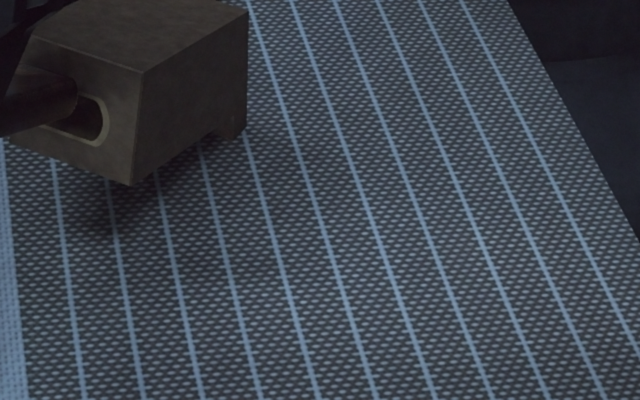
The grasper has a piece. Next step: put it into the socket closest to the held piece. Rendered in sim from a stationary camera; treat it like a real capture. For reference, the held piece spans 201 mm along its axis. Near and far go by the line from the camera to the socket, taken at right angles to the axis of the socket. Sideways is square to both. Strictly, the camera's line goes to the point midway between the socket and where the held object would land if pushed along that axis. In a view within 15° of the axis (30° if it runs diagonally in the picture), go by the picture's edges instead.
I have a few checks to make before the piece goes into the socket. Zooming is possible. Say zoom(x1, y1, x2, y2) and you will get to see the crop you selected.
zoom(0, 0, 210, 210)
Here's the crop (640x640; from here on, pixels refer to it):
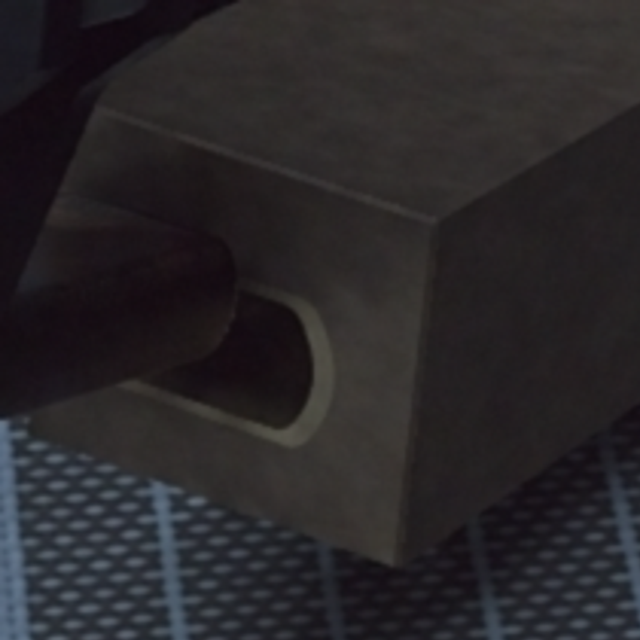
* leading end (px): (144, 270)
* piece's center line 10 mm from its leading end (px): (84, 288)
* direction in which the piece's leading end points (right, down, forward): [0.30, -0.20, 0.93]

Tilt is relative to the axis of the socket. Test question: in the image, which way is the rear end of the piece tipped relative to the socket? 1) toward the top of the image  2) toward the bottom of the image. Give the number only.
1

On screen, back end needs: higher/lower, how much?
Lower, 5°

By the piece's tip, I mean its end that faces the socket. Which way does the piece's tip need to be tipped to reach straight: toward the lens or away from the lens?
Toward the lens, by 11°.
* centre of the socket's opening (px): (207, 342)

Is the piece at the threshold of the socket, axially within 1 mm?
yes

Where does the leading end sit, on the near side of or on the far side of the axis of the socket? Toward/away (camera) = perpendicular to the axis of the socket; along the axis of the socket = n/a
far side

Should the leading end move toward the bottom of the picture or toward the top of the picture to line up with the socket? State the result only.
down

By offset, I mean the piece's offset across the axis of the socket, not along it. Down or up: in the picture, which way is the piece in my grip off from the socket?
up
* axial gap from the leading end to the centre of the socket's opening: 1 mm
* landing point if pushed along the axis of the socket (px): (150, 267)
